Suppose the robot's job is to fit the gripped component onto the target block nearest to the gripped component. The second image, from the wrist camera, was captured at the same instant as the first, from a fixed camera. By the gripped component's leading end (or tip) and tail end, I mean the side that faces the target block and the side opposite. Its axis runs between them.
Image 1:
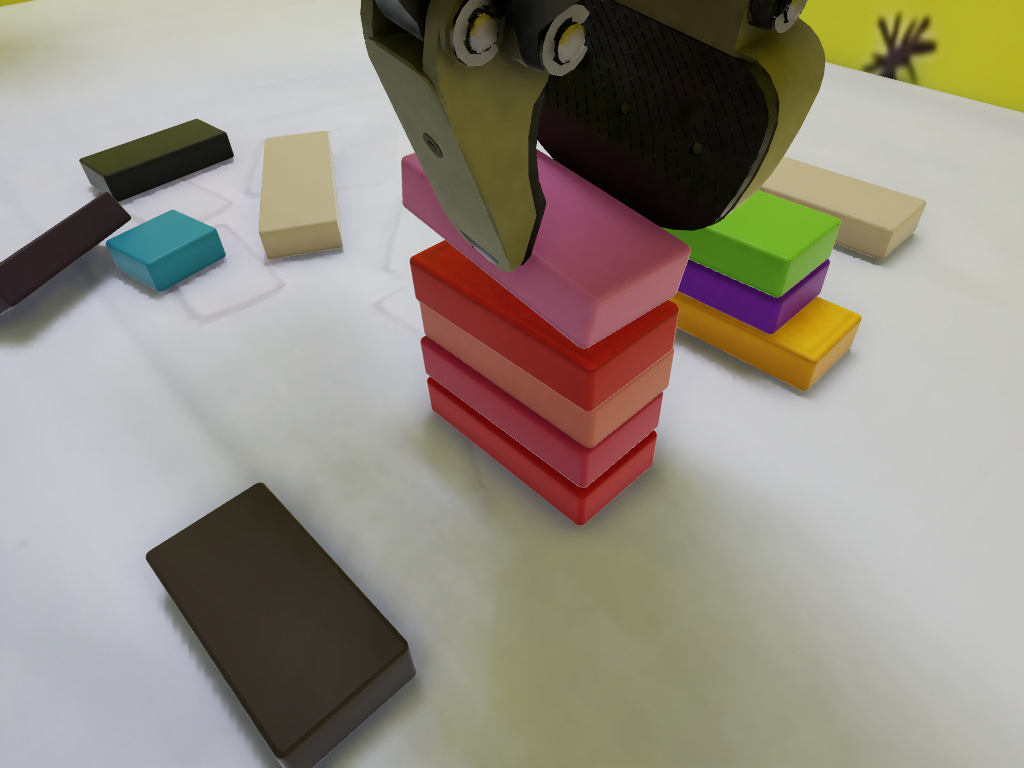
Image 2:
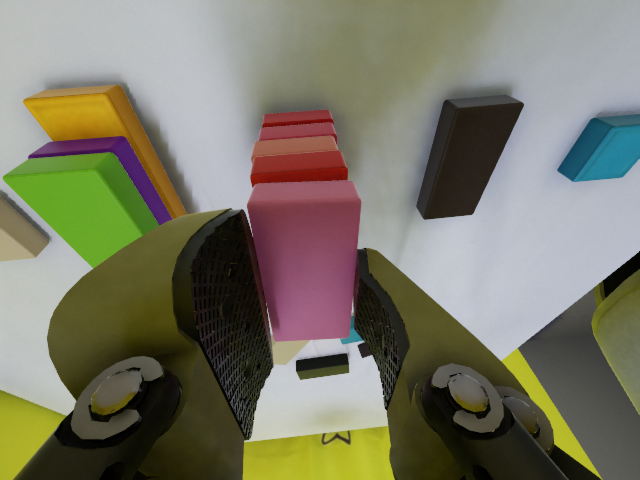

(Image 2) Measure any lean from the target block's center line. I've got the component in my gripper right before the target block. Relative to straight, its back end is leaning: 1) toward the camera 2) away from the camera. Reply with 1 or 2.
1
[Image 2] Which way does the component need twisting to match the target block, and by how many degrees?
Counterclockwise, 2°
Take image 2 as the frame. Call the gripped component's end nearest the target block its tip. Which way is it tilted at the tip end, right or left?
right
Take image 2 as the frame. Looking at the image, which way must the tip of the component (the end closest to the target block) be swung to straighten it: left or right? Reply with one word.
left
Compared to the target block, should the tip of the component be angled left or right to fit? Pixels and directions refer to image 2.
Left.
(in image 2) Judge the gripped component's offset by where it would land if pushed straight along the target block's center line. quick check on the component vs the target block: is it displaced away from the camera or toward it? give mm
away from the camera, 0.6 mm
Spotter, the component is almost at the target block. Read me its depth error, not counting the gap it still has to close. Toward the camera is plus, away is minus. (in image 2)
-0.6 mm
